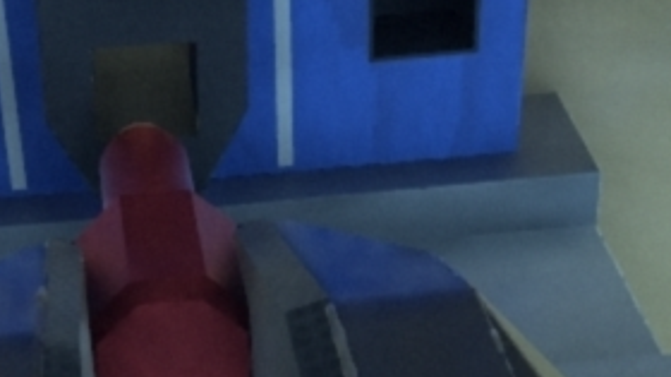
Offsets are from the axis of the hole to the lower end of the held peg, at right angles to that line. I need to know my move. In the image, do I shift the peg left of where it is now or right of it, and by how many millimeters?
Right of it, 1 mm
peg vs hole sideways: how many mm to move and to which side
1 mm, right
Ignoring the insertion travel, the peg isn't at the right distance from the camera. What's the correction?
Bring it closer to the camera.
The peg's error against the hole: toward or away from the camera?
Away
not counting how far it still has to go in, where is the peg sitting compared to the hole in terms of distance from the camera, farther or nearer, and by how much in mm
farther, 4 mm
